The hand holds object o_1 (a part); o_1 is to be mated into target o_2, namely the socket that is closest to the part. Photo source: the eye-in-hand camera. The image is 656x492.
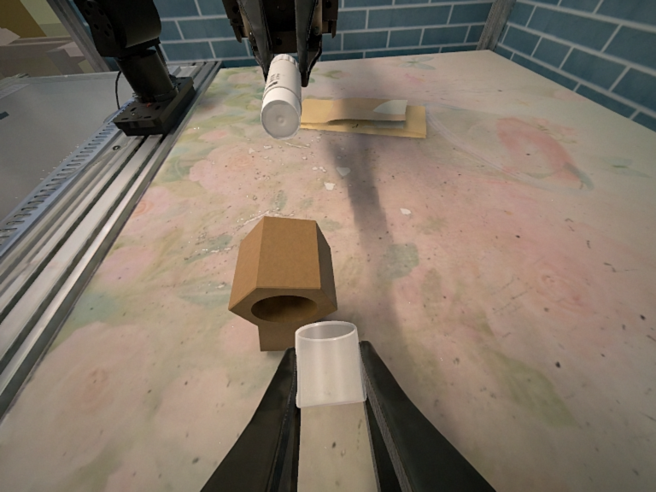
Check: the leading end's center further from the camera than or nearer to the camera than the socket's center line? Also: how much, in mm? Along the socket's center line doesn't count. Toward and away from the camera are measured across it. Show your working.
Leading end at (326, 331), socket at (285, 310)
Gap along the axis ≈ 13.2 mm
Pushed straight in, it lands at (323, 301)
Its miss has a component of 6.7 px nearer to the camera
Scale that way ≈ 0.9 px/mm
Offset = 6.7 / 0.9 = 7.4 mm
Answer: nearer, 7.4 mm
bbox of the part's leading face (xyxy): [295, 320, 356, 339]
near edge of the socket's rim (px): (282, 295)
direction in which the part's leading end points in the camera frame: [-0.08, -0.81, 0.59]
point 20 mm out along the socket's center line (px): (284, 356)
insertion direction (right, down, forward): [-0.09, -0.78, 0.61]
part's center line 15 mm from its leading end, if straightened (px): (329, 371)
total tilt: 2°
